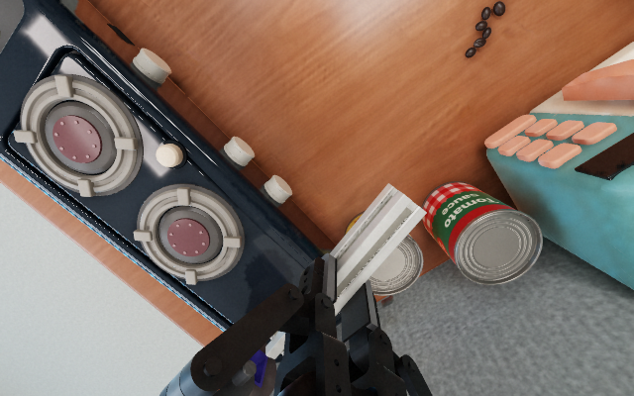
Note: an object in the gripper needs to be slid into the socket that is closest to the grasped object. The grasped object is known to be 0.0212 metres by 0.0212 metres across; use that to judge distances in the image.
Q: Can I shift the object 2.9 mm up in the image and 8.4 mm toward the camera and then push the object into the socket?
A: No. That move goes the wrong way. Swing the object's tail end 11 degrees down in the image, pivoting on its leading end. Twist it 11 degrees clockwise, as seen from its tail end. Move the object 2.9 mm up in the image and 8.4 mm away from the camera. Then guide it straight in.
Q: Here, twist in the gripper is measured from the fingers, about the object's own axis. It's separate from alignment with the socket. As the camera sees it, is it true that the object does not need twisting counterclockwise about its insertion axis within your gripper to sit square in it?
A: Yes
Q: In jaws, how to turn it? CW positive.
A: +8°
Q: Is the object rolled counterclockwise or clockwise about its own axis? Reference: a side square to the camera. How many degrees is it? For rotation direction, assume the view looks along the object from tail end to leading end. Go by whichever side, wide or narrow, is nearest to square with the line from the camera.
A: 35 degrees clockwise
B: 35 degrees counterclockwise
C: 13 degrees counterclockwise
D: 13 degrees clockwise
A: B
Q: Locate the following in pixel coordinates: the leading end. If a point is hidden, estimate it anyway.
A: [278, 347]
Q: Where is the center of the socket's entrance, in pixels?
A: [252, 361]
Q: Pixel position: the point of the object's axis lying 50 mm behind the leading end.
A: [323, 295]
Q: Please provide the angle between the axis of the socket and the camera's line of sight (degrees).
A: 49 degrees
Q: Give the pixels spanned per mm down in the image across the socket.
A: 1.4
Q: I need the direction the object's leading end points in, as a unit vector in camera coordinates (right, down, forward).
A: [-0.61, 0.77, 0.17]
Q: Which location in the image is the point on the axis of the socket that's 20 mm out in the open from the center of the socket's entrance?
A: [270, 347]
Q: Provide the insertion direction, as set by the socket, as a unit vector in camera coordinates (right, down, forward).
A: [-0.73, 0.64, 0.23]
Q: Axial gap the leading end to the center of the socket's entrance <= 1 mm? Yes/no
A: No
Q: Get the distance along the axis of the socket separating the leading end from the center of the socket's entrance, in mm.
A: 32.1 mm
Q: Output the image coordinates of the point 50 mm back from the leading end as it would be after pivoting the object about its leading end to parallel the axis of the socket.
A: [332, 307]
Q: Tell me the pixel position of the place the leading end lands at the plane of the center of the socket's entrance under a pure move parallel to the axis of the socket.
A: [247, 370]
